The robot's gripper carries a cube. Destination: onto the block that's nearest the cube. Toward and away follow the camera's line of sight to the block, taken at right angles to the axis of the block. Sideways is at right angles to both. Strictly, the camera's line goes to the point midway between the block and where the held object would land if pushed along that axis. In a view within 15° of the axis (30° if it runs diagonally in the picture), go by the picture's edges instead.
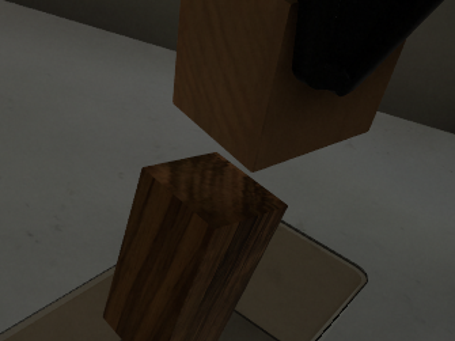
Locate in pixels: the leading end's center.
(266, 117)
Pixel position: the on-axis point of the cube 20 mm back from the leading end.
(290, 15)
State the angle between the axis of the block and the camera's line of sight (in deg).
62.4°
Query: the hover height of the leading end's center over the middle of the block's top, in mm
26 mm
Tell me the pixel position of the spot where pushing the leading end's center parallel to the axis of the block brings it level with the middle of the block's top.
(224, 216)
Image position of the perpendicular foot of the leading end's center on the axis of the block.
(253, 90)
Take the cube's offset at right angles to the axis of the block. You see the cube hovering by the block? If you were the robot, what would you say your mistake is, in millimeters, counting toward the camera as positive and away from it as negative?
+13 mm
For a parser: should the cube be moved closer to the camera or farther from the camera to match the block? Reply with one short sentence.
It should be moved farther from the camera.
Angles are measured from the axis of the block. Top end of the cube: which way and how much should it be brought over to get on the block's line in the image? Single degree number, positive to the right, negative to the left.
9.7°
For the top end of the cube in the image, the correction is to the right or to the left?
right
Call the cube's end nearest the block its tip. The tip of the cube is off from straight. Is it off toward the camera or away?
away
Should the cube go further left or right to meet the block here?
left
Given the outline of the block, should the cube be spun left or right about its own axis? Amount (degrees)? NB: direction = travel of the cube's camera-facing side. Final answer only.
right, 8.4°
